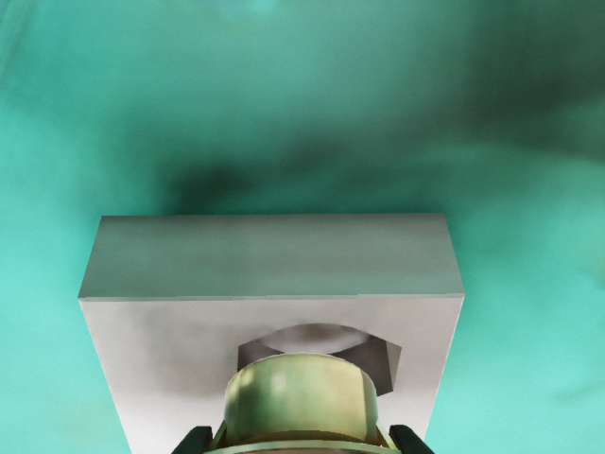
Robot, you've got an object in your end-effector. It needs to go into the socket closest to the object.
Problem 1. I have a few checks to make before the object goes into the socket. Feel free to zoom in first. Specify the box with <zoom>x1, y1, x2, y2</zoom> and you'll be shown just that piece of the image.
<zoom>120, 124, 450, 454</zoom>
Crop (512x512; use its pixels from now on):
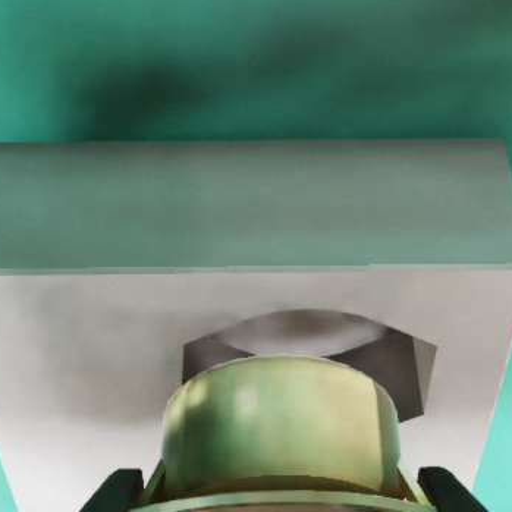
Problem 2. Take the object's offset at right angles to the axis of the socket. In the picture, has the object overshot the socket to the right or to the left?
It has overshot to the left.
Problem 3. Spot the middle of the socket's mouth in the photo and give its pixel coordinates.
[303, 383]
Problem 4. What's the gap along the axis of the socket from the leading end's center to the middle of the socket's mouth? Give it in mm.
4.0 mm
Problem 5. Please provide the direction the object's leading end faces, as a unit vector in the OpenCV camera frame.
[-0.02, -0.75, 0.66]
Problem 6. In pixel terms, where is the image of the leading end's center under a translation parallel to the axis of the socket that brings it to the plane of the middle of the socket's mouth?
[279, 373]
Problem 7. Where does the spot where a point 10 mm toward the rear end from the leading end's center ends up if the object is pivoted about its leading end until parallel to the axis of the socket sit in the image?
[281, 483]
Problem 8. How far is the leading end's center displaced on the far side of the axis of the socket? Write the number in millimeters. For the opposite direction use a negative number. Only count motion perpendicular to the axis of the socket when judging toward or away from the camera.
-2.2
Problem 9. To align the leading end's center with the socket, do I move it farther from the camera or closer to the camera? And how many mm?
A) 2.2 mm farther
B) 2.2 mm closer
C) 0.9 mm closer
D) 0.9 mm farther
A
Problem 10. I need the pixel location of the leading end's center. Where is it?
[279, 402]
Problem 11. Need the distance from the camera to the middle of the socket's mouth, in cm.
12.3 cm
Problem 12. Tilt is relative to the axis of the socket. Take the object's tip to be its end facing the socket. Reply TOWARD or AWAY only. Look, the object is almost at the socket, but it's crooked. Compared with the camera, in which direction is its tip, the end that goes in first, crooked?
TOWARD
